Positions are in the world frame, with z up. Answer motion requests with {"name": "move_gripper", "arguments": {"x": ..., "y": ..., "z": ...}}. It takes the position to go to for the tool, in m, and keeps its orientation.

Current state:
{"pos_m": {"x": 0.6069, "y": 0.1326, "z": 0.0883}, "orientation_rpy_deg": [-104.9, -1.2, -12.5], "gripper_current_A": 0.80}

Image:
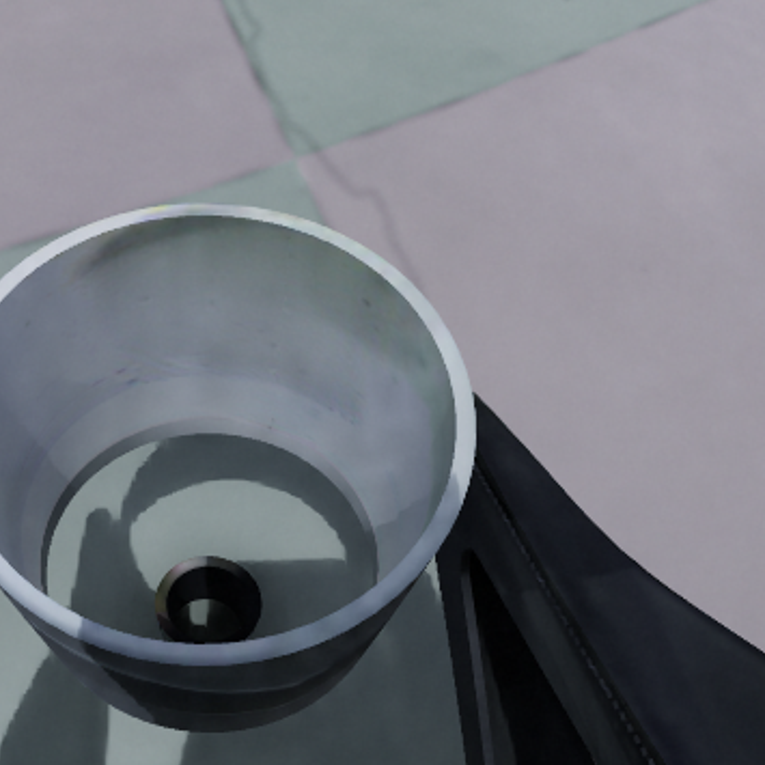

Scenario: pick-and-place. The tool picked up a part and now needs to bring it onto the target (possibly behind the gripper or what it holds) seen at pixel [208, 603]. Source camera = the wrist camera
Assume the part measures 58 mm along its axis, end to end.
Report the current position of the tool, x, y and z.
{"x": 0.6069, "y": 0.1326, "z": 0.0883}

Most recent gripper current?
0.80 A
